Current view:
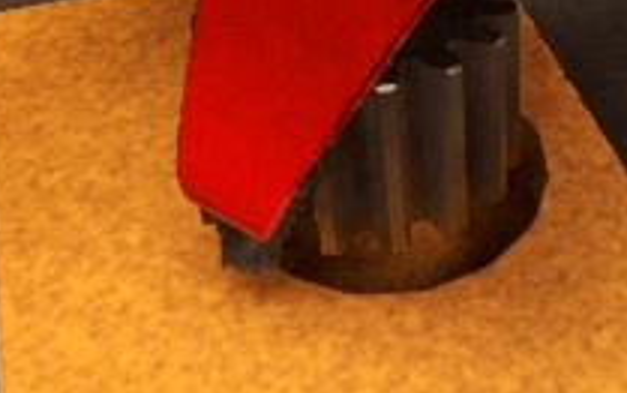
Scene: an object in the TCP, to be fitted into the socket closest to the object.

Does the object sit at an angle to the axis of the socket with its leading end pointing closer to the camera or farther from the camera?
Closer
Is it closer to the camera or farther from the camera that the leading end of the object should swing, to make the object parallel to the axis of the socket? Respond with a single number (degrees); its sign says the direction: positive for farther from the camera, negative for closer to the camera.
10.1
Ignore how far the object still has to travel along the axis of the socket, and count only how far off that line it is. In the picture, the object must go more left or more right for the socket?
More right
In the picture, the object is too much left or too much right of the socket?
Too much left
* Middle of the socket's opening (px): (393, 169)
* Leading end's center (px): (373, 159)
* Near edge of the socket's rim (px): (406, 294)
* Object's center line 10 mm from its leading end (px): (367, 101)
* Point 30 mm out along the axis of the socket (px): (379, 10)
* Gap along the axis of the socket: 4.3 mm
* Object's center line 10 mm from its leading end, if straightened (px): (367, 109)
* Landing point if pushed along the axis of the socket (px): (375, 179)
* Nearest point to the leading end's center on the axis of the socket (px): (391, 149)
